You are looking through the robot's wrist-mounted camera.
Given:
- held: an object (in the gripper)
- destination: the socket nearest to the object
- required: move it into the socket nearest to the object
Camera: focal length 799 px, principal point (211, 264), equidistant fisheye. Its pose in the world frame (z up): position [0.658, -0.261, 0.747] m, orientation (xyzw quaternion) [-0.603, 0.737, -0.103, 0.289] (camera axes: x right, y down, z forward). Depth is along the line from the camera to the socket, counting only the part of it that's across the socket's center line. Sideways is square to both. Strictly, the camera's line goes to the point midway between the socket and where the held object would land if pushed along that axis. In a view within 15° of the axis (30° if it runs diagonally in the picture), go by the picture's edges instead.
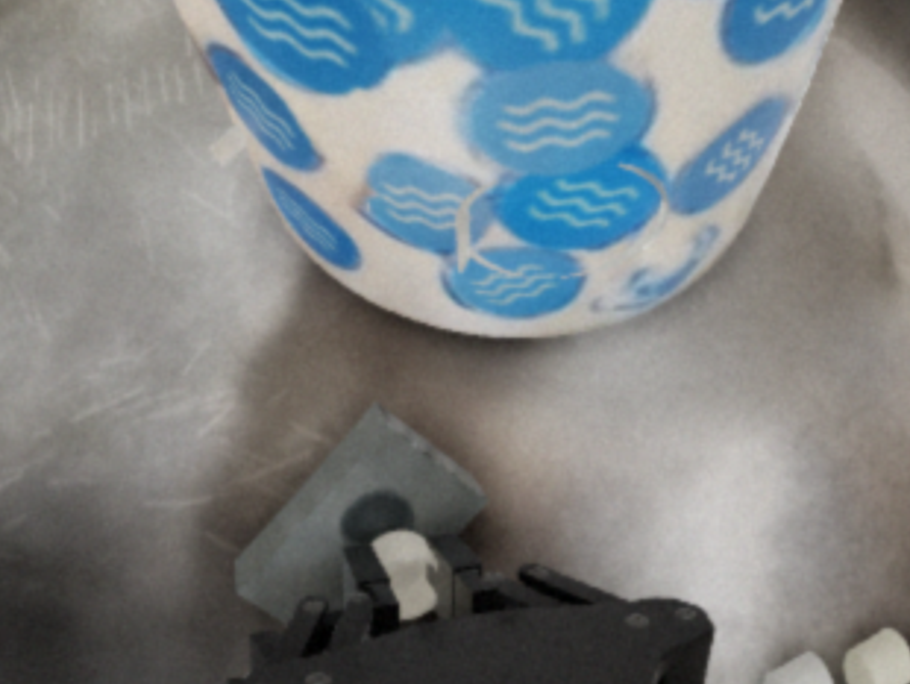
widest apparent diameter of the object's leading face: 73 px
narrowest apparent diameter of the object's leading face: 59 px
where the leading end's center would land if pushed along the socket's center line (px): (395, 559)
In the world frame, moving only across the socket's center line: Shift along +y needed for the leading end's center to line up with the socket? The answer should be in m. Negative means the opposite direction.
+0.0022
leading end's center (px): (395, 561)
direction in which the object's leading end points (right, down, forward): [-0.03, -0.13, 0.99]
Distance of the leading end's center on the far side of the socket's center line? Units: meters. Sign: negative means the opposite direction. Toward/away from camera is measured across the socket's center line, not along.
+0.0116
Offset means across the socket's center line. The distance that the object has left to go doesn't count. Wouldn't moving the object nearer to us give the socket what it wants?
Yes
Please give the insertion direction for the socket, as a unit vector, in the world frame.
[0.66, 0.14, -0.74]
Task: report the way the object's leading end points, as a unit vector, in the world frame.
[0.65, 0.19, -0.73]
